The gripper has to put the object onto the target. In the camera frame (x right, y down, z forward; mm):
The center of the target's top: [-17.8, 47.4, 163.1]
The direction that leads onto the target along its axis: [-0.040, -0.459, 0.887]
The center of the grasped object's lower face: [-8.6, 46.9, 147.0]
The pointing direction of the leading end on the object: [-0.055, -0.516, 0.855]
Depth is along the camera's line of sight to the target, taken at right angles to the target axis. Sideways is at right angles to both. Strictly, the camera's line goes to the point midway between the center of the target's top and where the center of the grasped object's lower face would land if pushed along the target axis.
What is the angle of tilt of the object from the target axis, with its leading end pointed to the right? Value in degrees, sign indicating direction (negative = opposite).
-1

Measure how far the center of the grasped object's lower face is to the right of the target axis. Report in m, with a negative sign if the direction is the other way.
0.0080

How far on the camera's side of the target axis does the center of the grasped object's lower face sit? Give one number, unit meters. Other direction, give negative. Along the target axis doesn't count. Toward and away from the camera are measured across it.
0.0084

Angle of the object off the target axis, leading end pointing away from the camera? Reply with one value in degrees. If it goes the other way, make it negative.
-4
